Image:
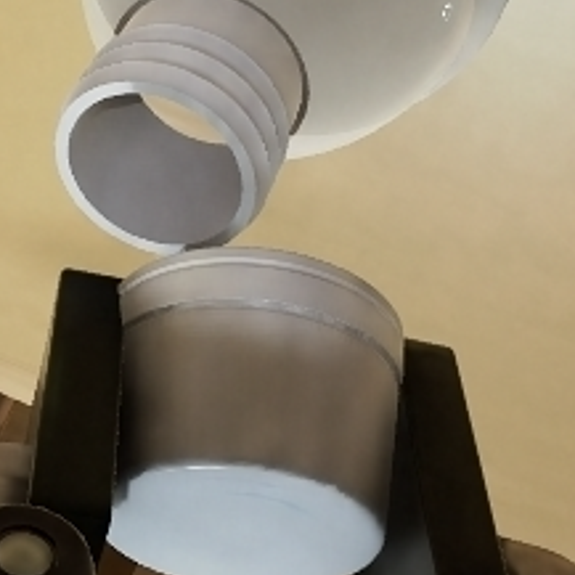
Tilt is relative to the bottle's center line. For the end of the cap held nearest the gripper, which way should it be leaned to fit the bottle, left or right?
left
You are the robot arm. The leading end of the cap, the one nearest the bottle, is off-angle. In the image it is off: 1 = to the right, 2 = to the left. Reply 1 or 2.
2
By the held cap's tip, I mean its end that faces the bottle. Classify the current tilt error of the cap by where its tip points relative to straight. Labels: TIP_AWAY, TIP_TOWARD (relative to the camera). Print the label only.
TIP_TOWARD
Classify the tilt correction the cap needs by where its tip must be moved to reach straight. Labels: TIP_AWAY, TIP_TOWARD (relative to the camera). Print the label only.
TIP_AWAY
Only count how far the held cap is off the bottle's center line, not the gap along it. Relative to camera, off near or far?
Far
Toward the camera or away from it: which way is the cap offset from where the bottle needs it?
Away
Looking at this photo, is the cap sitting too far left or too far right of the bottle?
It's sitting too far right.
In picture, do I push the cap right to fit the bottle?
No
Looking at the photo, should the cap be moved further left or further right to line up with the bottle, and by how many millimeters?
Further left, 18.1 mm
